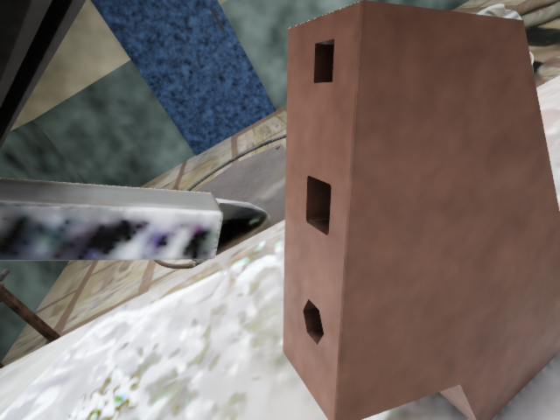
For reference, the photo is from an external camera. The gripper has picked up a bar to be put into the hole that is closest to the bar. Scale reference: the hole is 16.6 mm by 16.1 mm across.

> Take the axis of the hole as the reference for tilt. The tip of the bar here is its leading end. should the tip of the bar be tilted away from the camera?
no
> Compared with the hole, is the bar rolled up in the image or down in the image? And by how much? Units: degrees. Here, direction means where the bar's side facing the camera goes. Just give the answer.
10° down
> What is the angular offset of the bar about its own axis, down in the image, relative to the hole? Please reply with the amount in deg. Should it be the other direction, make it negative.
10
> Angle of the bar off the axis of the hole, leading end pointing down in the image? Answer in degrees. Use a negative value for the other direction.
8
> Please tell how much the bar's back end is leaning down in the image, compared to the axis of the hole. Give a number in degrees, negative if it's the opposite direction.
-8
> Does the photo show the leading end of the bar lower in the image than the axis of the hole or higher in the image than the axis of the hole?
lower
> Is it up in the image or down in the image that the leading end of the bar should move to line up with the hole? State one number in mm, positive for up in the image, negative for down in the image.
3
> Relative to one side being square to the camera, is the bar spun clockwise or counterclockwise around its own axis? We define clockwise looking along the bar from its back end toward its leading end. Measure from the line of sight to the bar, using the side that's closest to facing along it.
clockwise
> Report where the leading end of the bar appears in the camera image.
(214,225)
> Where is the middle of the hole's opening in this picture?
(317,204)
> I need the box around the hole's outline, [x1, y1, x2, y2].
[305, 175, 331, 236]
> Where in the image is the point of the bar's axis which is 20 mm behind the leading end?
(142,223)
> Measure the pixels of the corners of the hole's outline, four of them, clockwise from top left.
(307,175), (331,184), (328,236), (305,221)
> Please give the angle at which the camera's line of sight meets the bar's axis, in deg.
75
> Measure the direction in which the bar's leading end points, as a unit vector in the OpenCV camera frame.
[0.91, 0.04, 0.42]
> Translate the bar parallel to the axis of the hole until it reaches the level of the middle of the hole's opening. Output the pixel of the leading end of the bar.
(317,213)
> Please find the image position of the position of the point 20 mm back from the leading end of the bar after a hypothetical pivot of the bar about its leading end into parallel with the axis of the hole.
(142,233)
